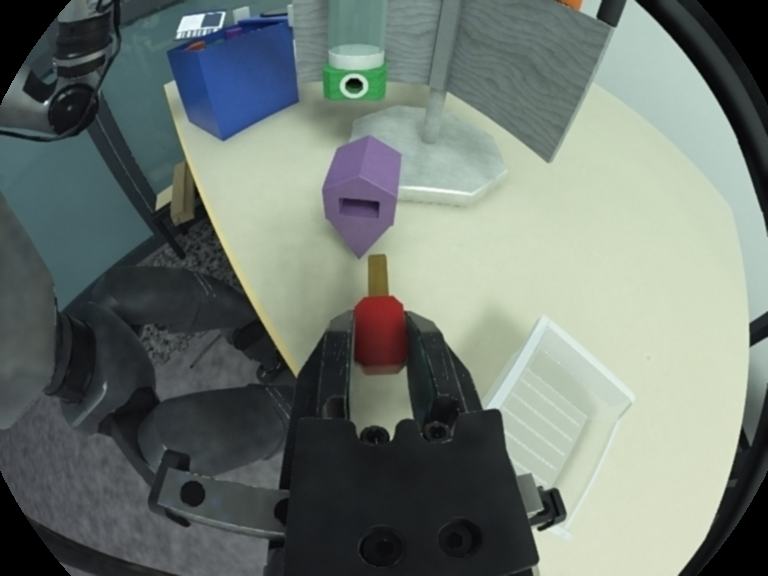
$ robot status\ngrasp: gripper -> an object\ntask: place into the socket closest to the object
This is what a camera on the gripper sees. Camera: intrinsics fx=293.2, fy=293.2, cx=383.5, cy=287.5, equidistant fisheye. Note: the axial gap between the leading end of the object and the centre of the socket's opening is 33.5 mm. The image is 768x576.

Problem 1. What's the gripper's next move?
Tilt the object's rear end 6 degrees to the left and 11 degrees further from the camera, pivoting on its leading end. Roll it 6 degrees clockwise, as seen from its rear end. Shift the object 13.7 mm to the left and 4.0 mm further from the camera. Then guide it straight in.

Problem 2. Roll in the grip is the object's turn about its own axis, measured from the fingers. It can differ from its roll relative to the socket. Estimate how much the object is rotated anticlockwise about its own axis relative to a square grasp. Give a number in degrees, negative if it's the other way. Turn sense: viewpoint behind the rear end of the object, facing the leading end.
6

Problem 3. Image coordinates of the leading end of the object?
(377, 255)

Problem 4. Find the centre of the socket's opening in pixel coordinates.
(358, 208)

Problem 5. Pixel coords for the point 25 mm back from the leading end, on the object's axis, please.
(378, 295)

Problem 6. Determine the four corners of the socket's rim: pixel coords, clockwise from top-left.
(338, 197), (379, 201), (378, 218), (339, 214)

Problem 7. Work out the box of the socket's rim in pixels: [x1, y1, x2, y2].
[338, 197, 379, 218]

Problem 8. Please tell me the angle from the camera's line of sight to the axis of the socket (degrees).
46

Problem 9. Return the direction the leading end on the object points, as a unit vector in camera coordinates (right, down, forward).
[-0.04, -0.77, 0.64]

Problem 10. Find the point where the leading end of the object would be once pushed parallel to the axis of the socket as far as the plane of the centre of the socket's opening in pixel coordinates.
(383, 207)

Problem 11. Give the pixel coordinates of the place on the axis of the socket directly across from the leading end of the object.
(349, 255)

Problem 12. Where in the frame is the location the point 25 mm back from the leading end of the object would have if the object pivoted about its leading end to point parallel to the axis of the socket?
(371, 300)
